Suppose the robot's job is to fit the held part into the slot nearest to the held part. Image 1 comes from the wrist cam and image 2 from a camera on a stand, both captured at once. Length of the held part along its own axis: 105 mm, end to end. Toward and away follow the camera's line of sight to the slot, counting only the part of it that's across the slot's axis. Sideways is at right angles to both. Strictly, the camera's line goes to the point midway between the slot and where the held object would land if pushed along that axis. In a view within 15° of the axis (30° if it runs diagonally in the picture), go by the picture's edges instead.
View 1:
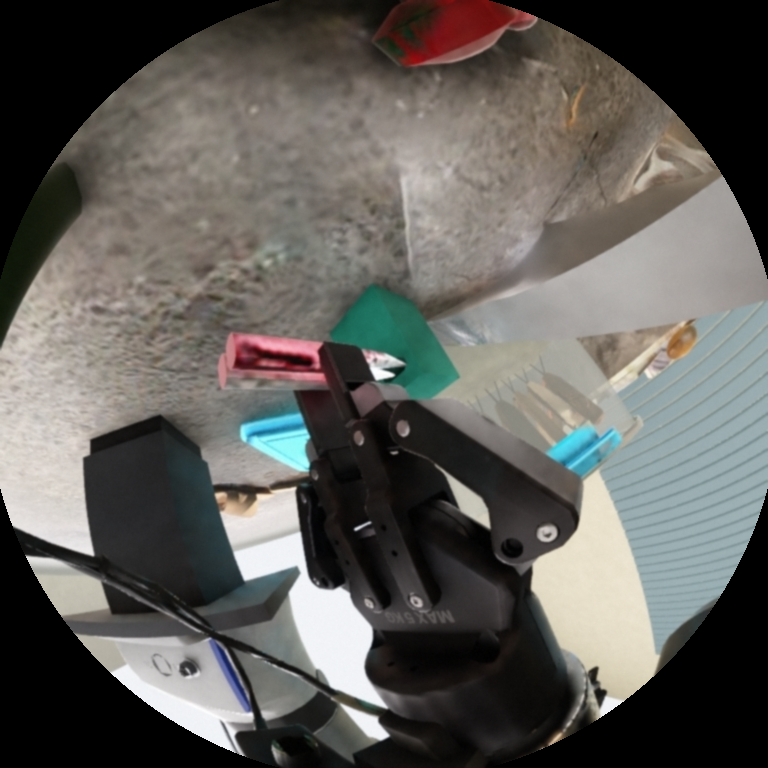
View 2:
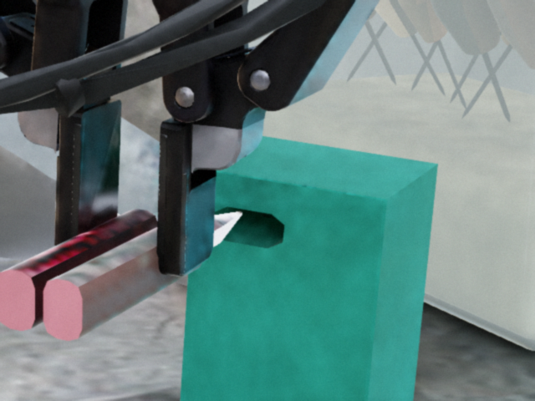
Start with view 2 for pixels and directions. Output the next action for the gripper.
Move the held part 8 mm toward the bottom of the picture and 2 mm nearer to the camera. Then slide it straight in.
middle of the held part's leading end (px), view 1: (400, 370)
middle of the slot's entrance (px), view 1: (393, 370)
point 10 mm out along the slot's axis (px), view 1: (383, 369)
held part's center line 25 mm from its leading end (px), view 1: (372, 367)
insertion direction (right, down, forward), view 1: [0.66, 0.02, 0.75]
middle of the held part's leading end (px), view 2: (223, 210)
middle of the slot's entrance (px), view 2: (247, 227)
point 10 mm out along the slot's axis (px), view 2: (233, 235)
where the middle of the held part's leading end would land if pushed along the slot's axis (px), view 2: (228, 207)
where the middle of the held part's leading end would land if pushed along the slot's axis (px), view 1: (403, 370)
